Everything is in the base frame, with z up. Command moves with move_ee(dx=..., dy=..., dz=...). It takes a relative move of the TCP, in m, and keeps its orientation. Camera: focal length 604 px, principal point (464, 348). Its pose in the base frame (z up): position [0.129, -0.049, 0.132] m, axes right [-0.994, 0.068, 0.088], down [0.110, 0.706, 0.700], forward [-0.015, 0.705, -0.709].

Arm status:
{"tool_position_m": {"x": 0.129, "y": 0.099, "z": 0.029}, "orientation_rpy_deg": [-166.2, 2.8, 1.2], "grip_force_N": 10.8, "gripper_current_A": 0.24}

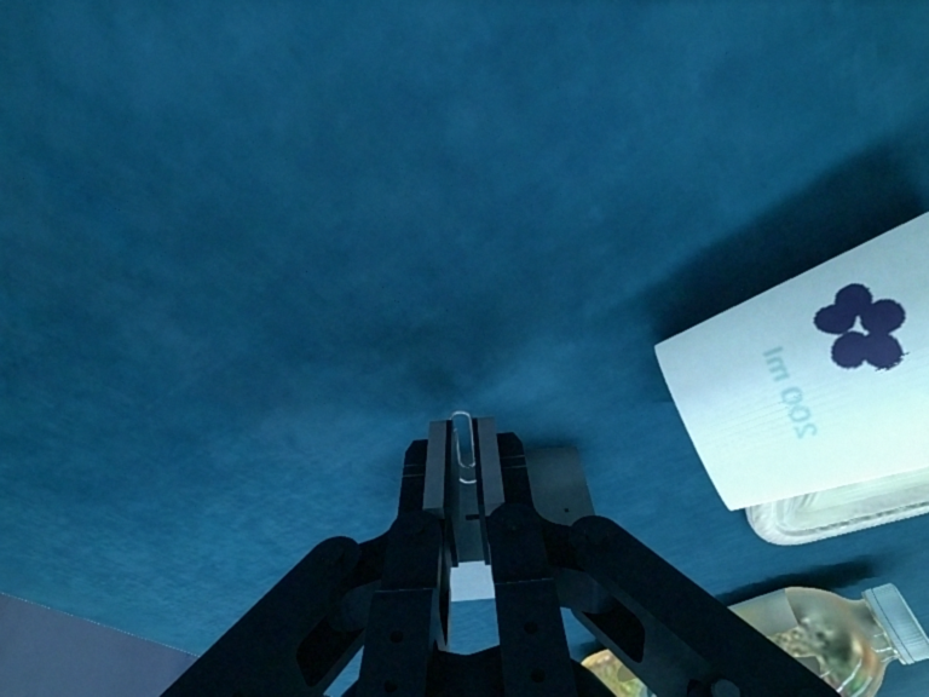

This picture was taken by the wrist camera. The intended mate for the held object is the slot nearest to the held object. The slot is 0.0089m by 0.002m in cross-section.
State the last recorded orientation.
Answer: [-166.2, 2.8, 1.2]

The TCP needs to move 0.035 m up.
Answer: move_ee(dx=0.000, dy=0.000, dz=0.035)

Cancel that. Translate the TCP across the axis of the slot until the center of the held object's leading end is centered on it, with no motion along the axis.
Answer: move_ee(dx=-0.003, dy=0.000, dz=0.000)
